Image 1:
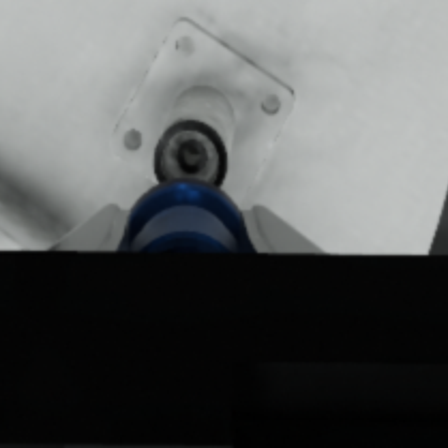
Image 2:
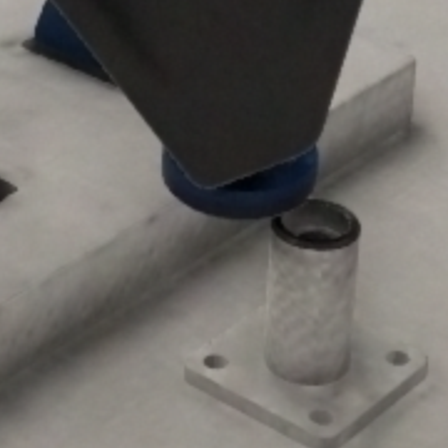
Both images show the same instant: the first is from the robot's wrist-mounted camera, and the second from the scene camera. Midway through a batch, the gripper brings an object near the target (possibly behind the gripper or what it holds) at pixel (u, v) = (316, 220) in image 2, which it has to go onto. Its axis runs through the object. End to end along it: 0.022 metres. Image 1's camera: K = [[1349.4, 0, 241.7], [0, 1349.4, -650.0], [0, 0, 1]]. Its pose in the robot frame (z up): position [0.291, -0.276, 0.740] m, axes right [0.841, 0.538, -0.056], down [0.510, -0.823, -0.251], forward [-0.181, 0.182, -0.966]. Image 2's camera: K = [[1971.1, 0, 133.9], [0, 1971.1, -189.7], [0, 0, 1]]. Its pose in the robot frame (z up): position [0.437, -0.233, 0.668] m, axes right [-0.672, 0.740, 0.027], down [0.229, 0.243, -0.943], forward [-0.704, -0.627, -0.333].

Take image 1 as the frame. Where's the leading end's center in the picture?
(184, 250)
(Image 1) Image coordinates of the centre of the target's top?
(190, 163)
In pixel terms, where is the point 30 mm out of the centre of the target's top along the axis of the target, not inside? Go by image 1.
(159, 272)
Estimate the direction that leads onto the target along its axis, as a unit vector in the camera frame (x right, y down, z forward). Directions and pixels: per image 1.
[0.06, 0.25, 0.97]
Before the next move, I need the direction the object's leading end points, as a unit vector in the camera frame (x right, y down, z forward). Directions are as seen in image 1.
[-0.04, 0.26, 0.97]
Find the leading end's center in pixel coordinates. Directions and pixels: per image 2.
(238, 176)
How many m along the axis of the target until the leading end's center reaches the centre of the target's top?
0.0036 m
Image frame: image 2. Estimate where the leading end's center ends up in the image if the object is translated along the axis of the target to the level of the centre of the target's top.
(237, 210)
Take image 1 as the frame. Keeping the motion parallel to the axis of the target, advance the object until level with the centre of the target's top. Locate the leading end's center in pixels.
(187, 237)
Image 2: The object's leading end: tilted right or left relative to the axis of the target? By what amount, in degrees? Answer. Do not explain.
0 deg
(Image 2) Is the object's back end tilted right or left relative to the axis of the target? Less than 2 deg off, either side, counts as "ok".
ok
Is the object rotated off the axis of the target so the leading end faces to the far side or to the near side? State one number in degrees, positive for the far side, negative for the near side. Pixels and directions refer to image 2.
5
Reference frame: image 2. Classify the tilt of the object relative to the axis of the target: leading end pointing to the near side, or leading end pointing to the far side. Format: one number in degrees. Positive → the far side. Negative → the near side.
5
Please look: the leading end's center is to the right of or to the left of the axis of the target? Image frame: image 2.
left
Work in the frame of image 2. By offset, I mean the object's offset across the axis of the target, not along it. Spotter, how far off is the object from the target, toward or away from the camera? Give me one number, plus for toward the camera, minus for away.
-0.8 mm
